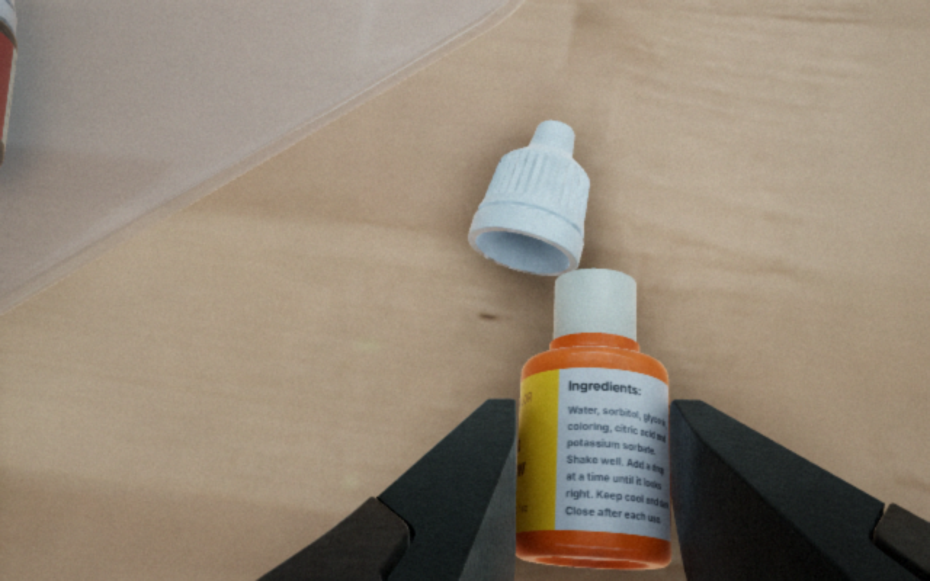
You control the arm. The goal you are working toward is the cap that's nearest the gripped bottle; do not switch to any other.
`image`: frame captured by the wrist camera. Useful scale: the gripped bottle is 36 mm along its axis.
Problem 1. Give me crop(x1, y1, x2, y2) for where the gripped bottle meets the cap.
crop(350, 121, 810, 581)
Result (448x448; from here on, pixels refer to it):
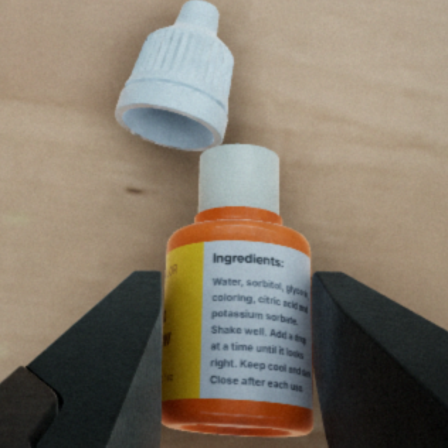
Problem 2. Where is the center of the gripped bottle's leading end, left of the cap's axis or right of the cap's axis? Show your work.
Leading end at [238, 159], cap at [167, 128]
Gap along the axis ≈ 5.8 mm
Pushed straight in, it lands at [248, 121]
Its miss has a component of 75.7 px right
Scale that way ≈ 6.85 px/mm
Offset = 75.7 / 6.85 = 11.1 mm
Answer: Right
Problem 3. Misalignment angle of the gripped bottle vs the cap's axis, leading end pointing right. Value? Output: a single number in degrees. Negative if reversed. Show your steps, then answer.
Leading end at [238, 159]
30 mm back along its center line: [236, 380]
If it were straight, that would be at [185, 373]
The difference has a component of 49.6 px right
At about 8.02 px/mm, that's 49.6 / 8.02 = 6.2 mm
Its rear end leans asin(6.2 / 30) = 12° that way, so its leading end points left
Answer: -12
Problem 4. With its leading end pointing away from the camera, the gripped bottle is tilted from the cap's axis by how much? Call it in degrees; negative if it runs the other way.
3
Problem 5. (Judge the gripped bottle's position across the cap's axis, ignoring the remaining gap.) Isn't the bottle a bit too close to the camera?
Yes
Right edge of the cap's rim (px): [213, 140]
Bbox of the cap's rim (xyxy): [122, 107, 213, 148]
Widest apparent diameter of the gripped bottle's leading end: 79 px
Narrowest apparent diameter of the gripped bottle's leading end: 29 px
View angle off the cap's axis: 69 deg
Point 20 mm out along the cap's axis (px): [133, 251]
